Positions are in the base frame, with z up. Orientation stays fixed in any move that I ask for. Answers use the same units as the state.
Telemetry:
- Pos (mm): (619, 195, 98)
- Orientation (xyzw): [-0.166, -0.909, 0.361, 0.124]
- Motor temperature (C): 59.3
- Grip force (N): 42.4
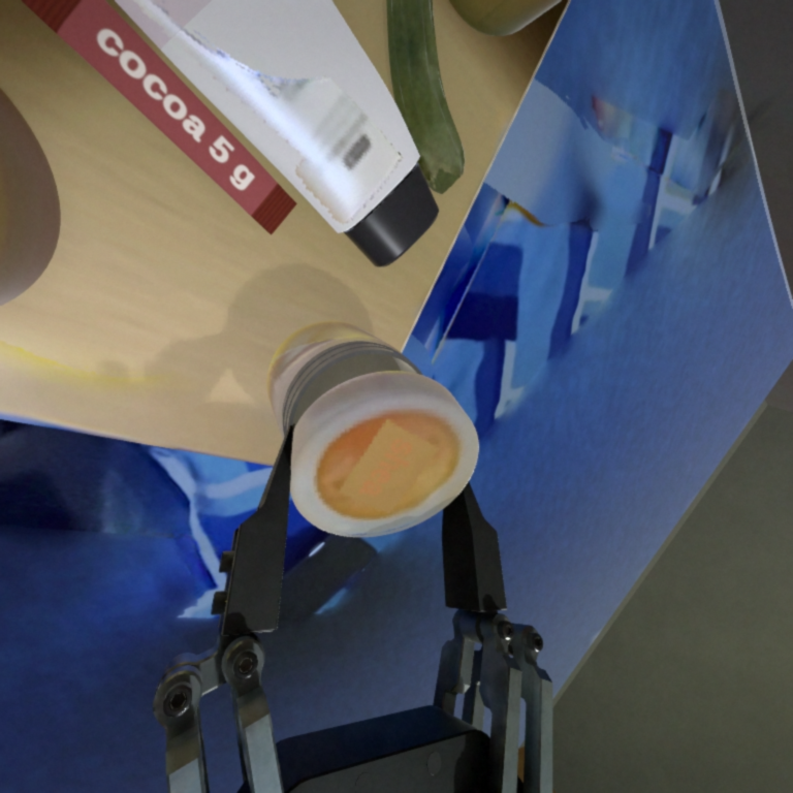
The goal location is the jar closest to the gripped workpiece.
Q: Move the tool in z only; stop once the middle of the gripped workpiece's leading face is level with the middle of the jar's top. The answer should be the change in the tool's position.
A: (0, 0, -10)

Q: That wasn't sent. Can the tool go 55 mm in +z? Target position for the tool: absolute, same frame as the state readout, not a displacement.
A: (619, 195, 153)
